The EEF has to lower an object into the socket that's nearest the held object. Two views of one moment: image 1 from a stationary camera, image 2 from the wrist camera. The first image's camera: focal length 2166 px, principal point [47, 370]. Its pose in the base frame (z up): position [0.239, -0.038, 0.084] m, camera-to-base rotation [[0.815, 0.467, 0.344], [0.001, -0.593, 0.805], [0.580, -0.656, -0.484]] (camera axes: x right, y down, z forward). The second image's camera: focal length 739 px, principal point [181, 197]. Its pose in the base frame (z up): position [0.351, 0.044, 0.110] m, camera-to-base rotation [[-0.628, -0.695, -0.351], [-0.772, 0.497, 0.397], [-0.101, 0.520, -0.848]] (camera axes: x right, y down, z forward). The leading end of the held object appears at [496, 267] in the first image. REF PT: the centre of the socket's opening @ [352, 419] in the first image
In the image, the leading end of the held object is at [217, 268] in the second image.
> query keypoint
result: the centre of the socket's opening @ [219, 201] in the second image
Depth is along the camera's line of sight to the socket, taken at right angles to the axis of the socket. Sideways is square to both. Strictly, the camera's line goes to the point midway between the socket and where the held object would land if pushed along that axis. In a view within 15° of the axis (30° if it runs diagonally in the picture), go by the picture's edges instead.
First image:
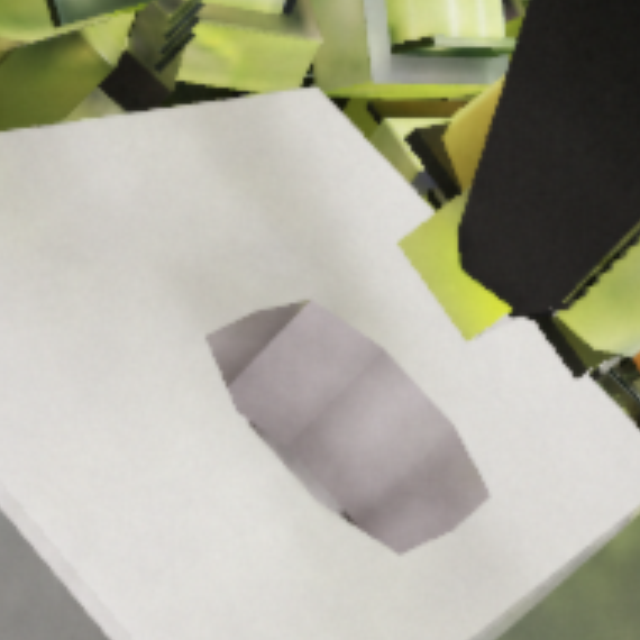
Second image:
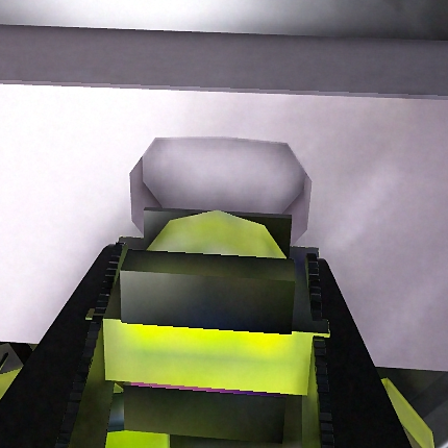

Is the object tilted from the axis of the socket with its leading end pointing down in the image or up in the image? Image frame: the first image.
Up

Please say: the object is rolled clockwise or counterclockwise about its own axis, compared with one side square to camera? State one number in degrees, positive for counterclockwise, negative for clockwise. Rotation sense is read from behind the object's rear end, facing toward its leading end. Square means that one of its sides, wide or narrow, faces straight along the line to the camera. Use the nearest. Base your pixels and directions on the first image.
-5

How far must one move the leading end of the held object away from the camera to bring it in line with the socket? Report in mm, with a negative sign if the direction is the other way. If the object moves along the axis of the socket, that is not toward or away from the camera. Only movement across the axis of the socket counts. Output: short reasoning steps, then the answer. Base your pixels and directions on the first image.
The first image: leading end at [496, 267], socket at [352, 419]
The second image: leading end at [217, 268], socket at [219, 201]
Let g be the gap along the axis, d the offset away from the first image's camera, and s the offset downward in the first image
s ≈ -0.4 mm
In the first image it looks 13.7 mm out along the axis: 0.91 g + 0.41 d = 13.7
In the second image it looks 0.7 mm across the axis (right is positive): -0.98 d - 0.21 s = 0.7
Solving: g = 15.3 mm, d = -0.6 mm
Answer: 0.6

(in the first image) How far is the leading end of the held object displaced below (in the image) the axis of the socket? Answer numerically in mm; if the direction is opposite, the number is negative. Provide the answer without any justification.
-0.4
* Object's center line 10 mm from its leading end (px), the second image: [211, 312]
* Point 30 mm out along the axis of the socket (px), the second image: [202, 348]
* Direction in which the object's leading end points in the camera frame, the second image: [0.11, -0.39, 0.91]
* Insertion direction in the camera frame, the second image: [0.10, -0.52, 0.85]
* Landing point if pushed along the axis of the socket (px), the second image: [223, 203]
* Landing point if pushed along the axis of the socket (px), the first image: [346, 417]
